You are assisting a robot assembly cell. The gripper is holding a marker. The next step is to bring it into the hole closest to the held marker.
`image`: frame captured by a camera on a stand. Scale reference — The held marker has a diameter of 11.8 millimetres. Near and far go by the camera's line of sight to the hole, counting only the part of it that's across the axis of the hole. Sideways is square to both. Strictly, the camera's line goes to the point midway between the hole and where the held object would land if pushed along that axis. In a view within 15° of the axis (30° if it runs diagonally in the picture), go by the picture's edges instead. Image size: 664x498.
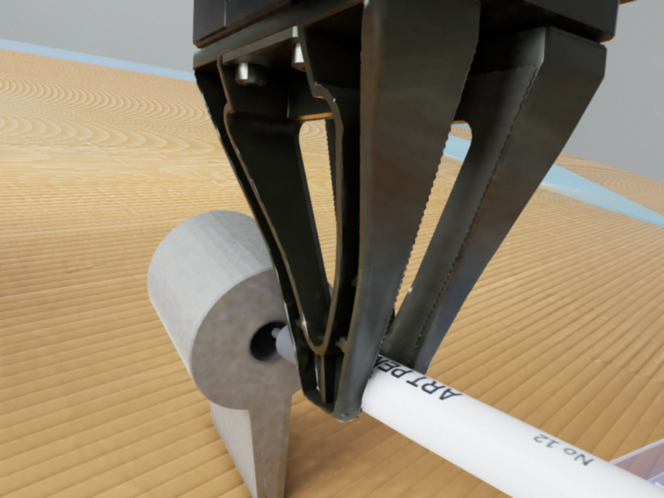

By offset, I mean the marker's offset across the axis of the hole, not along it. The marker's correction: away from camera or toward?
Away from the camera.
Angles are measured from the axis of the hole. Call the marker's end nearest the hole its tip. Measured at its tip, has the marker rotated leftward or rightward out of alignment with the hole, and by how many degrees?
Leftward, 11°
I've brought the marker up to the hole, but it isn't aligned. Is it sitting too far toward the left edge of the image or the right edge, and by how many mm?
The right edge, 2.2 mm
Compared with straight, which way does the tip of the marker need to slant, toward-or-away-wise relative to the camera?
Toward the camera
